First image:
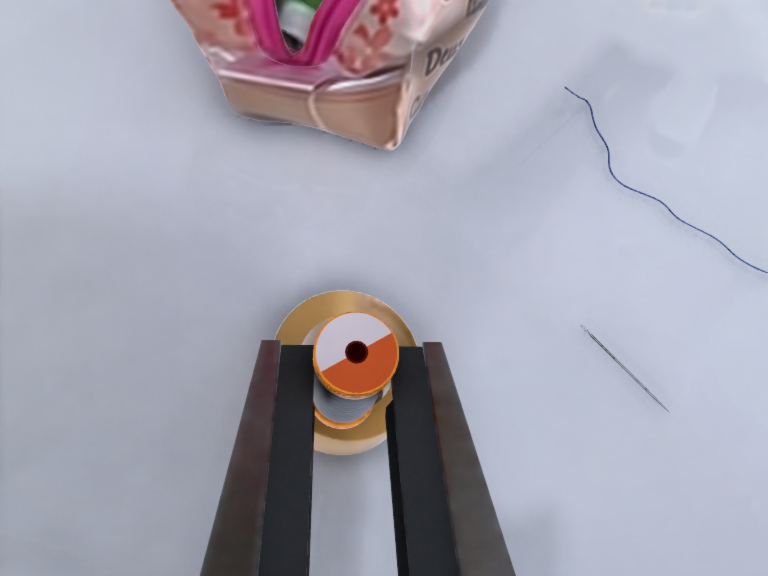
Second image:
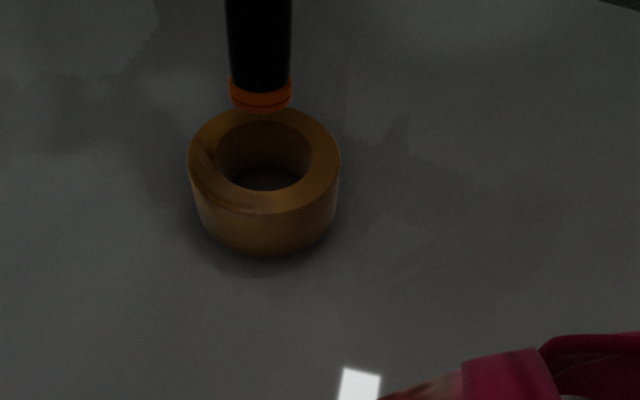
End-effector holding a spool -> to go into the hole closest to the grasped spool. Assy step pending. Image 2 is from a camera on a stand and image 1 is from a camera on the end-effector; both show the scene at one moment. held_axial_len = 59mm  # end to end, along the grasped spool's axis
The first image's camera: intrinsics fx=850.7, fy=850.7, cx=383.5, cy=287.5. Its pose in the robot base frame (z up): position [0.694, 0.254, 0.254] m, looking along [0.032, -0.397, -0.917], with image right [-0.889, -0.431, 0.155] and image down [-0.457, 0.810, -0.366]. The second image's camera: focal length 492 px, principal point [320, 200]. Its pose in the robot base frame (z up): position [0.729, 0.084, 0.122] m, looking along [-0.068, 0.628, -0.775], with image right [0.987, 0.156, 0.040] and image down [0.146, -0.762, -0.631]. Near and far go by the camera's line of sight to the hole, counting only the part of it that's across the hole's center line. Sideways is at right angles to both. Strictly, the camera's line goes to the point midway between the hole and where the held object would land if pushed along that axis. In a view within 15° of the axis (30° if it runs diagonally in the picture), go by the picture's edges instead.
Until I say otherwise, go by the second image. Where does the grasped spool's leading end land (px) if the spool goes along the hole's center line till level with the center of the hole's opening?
[262, 123]
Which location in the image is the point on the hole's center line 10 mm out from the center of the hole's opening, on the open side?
[262, 127]
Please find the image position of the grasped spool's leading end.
[260, 97]
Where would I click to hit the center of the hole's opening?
[264, 153]
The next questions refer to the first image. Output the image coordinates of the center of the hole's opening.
[346, 363]
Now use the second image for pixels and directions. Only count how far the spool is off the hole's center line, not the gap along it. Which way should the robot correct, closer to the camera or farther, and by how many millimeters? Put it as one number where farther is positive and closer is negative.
-12.6 mm
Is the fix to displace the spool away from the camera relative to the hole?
No
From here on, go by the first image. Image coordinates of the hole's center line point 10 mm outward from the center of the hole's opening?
[350, 352]
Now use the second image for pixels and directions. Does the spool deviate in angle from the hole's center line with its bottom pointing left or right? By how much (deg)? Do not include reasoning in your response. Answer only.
left, 2°
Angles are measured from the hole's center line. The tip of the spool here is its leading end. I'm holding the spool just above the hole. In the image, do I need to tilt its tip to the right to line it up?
Yes
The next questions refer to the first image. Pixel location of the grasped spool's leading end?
[341, 396]
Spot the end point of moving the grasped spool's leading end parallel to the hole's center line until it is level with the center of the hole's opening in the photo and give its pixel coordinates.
[337, 405]
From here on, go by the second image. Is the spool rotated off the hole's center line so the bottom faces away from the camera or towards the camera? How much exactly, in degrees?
towards, 6°
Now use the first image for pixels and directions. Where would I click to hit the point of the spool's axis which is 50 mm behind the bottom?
[354, 360]
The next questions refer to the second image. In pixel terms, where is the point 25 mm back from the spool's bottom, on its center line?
[258, 11]
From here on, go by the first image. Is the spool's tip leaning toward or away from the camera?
It's leaning away from the camera.
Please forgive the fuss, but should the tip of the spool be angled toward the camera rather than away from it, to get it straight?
Yes
